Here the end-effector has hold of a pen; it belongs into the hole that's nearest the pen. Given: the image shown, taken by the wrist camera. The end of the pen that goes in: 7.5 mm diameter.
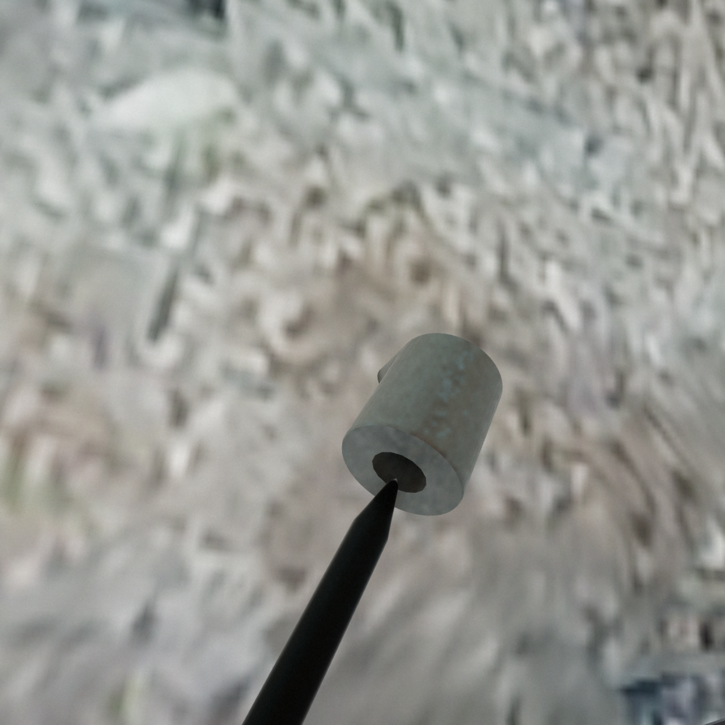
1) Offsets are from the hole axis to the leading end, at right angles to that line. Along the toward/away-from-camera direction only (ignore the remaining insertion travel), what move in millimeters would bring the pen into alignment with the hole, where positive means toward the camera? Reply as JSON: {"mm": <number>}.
{"mm": 1.6}
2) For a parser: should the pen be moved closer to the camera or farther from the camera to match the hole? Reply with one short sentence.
It should be moved closer to the camera.
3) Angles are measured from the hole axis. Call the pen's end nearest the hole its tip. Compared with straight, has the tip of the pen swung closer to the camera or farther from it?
farther
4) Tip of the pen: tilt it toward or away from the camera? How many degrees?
Toward, 4°
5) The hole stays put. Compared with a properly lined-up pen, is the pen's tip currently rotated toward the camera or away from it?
The tip is rotated 4° away from the camera.
